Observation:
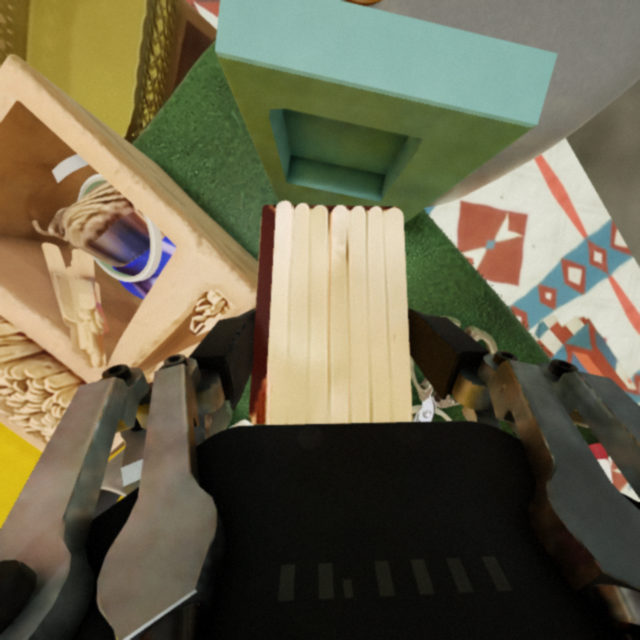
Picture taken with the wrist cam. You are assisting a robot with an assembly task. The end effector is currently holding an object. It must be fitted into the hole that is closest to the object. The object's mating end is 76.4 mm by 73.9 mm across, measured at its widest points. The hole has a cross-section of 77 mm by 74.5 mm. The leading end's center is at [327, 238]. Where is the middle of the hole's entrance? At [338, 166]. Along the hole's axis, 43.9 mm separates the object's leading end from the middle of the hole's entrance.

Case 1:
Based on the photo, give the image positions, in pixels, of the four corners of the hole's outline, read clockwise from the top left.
[265, 104], [425, 139], [380, 201], [286, 182]
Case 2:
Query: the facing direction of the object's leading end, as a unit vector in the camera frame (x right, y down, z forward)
[-0.01, -0.99, 0.15]
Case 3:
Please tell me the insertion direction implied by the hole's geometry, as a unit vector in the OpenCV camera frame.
[0.18, -0.98, -0.13]
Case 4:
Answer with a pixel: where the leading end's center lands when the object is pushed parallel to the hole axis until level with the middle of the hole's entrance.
[339, 169]
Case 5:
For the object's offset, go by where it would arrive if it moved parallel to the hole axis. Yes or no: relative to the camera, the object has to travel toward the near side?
Yes
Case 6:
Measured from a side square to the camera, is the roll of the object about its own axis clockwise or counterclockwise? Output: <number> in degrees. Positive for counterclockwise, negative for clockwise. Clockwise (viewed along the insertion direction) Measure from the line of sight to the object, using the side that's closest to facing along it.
-5
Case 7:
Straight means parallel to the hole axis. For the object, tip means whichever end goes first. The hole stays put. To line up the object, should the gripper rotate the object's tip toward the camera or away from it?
Rotate the tip 17° toward the camera.
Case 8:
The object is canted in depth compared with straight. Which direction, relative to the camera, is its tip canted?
Away from the camera
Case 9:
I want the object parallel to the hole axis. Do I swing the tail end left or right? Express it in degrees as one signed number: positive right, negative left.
-10
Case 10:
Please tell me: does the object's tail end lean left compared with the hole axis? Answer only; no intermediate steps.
No
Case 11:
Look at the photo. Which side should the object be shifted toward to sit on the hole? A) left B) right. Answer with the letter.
A
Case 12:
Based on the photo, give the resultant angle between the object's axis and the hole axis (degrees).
20
